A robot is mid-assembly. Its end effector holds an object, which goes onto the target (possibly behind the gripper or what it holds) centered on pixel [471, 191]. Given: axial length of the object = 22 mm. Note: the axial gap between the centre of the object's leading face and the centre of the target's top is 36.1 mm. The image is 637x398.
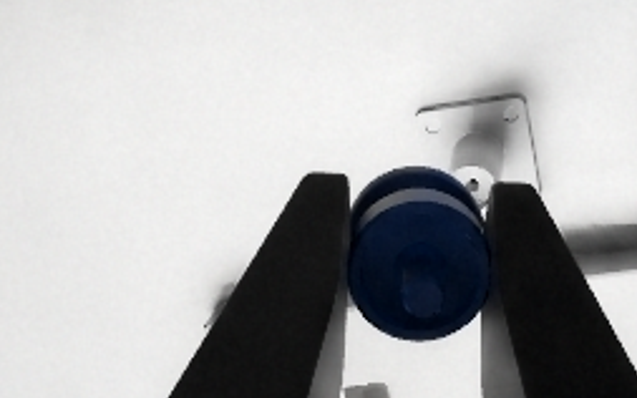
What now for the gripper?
Swing the object's rear end 7 degrees to the left and 11 degrees further from the camera, pivoting on its leading end. Move the object 5 mm to the right and 8 mm further from the camera. Then guide it straight on.
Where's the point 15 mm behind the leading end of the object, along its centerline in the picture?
(420, 273)
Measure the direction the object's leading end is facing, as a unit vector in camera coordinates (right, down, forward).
[-0.11, -0.24, 0.96]
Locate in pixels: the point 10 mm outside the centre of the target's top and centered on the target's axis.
(466, 217)
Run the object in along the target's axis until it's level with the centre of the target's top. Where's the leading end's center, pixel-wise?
(447, 130)
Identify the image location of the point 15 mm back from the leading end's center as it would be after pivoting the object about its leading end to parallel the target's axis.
(395, 297)
